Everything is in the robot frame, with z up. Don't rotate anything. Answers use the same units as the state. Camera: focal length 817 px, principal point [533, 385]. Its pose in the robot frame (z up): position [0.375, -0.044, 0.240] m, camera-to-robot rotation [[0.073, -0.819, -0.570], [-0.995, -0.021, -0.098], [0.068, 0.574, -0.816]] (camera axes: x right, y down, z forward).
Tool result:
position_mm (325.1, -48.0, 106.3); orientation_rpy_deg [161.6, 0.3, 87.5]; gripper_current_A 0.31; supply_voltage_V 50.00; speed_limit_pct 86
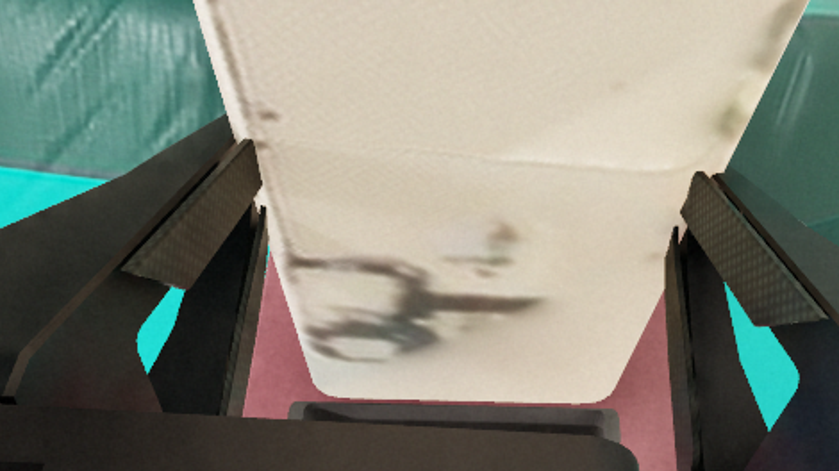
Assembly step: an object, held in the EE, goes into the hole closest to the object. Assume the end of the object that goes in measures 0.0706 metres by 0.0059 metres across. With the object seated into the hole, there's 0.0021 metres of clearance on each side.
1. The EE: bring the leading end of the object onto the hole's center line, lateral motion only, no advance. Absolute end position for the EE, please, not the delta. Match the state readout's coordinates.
(323.3, -46.0, 110.2)
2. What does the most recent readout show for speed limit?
86%
